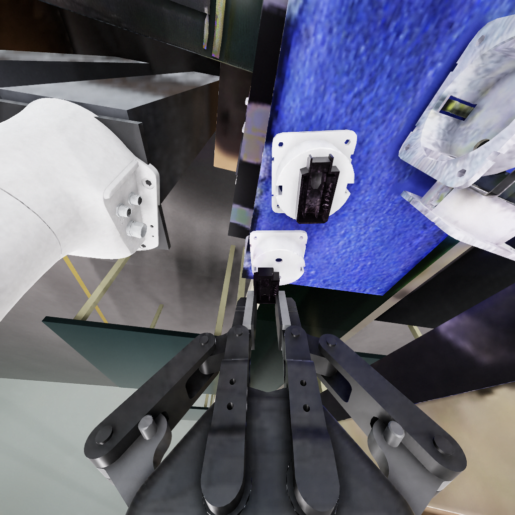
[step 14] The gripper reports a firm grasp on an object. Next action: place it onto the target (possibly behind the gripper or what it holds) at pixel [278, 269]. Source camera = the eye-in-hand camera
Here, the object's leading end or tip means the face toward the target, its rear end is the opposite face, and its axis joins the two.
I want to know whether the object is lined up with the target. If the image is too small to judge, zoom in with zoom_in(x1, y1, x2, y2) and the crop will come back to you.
zoom_in(190, 200, 320, 330)
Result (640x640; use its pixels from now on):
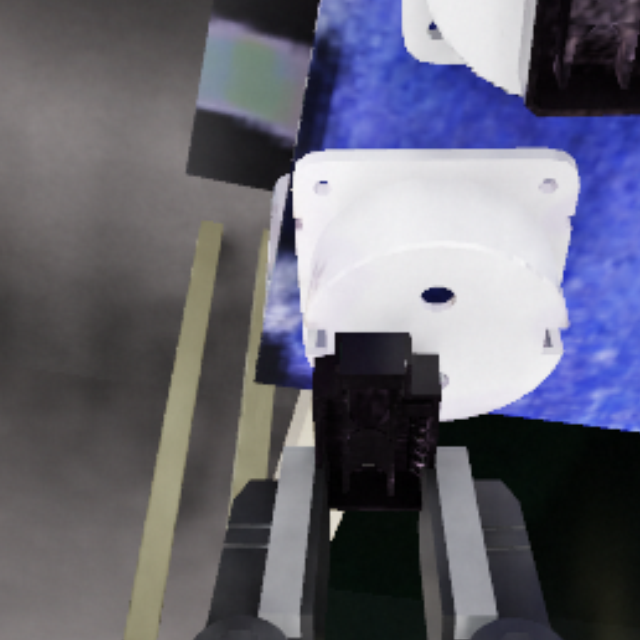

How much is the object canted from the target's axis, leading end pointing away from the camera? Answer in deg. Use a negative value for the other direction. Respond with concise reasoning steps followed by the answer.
If it were straight, the object would be seen about 52° from end-on
It's seen about 52° from end-on
Its rear end leans 52 - 52 = 0°
=> 0

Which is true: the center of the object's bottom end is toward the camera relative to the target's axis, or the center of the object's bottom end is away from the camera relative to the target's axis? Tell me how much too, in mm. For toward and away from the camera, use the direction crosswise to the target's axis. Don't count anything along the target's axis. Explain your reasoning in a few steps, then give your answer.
Leading end at [375, 407], target at [434, 342]
Gap along the axis ≈ 12.2 mm
Pushed straight on, it lands at [374, 346]
Its miss has a component of 2.2 px away from the camera
Scale that way ≈ 4.24 px/mm
Offset = 2.2 / 4.24 = 0.5 mm
=> away, 0.5 mm

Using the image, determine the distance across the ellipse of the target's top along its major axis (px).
264 px

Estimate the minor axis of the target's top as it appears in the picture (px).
178 px

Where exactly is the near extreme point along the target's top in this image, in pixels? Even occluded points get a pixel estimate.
[434, 243]

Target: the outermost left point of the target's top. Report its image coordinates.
[302, 346]

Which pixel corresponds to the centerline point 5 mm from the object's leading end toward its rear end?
[375, 434]

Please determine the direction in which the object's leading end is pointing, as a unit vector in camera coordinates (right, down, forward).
[0.03, -0.71, 0.71]

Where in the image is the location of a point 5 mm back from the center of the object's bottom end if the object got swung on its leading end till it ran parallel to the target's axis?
[375, 434]
